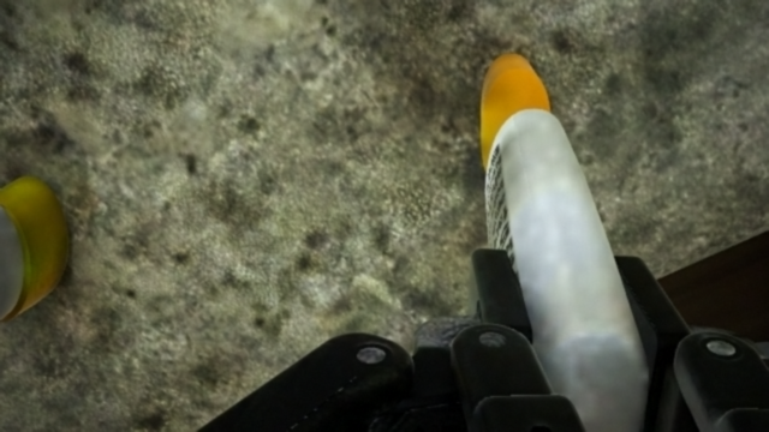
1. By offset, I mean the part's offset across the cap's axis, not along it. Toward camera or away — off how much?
1.6 mm away from the camera.

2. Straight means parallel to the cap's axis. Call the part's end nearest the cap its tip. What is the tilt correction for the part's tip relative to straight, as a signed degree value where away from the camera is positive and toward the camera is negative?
+13°

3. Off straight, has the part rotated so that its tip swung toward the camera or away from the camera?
Toward the camera
